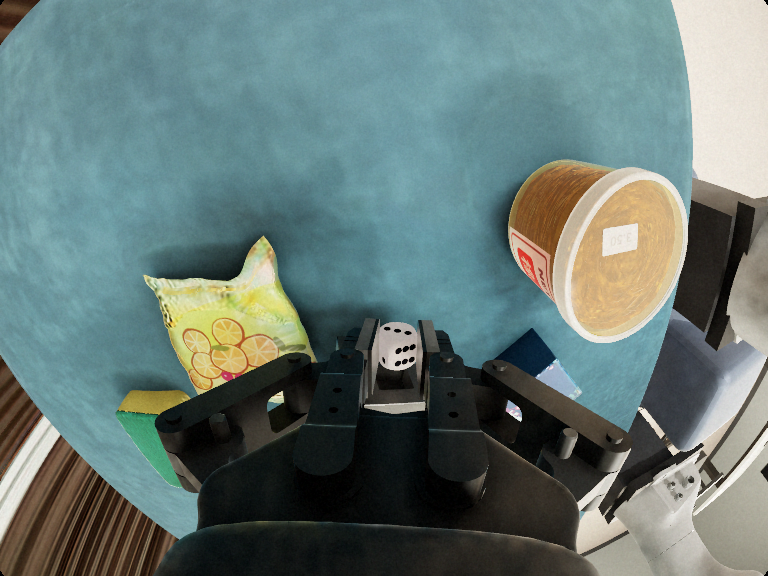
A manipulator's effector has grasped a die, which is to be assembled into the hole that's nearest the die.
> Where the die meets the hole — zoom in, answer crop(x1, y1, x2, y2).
crop(330, 310, 430, 410)
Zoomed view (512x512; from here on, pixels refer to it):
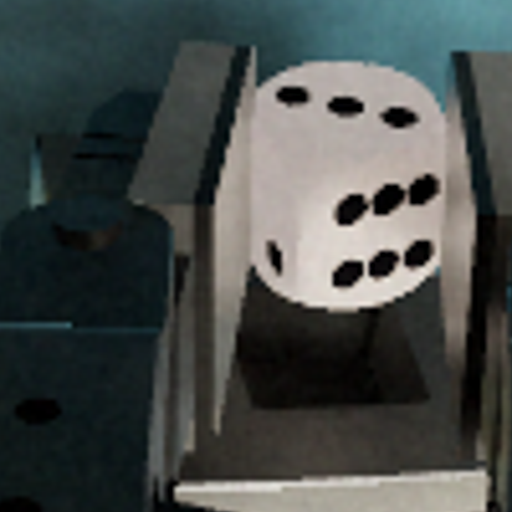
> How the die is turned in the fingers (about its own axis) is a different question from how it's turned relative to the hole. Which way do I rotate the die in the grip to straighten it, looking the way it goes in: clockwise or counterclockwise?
clockwise
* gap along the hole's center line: 9.8 mm
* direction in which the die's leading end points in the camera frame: [-0.01, 0.91, 0.42]
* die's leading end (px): (339, 256)
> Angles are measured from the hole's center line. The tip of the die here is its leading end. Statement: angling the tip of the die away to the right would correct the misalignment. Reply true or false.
false
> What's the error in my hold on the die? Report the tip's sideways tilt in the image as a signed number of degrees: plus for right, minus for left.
8°
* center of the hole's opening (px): (322, 344)
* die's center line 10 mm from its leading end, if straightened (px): (357, 175)
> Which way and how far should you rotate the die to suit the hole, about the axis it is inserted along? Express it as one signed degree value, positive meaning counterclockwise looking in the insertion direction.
-13°
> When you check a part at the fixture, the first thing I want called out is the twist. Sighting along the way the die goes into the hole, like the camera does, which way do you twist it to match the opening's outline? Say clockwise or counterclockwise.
clockwise
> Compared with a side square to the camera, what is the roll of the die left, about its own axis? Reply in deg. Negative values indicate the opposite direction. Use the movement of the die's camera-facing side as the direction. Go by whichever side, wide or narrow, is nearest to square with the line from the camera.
-28
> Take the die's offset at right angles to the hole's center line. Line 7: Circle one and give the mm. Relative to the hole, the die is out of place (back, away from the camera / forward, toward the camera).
Back, away from the camera, 2.3 mm
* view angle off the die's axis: 53°
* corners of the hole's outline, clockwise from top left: (217, 287), (386, 284), (433, 402), (251, 410)
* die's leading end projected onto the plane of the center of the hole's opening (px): (322, 330)
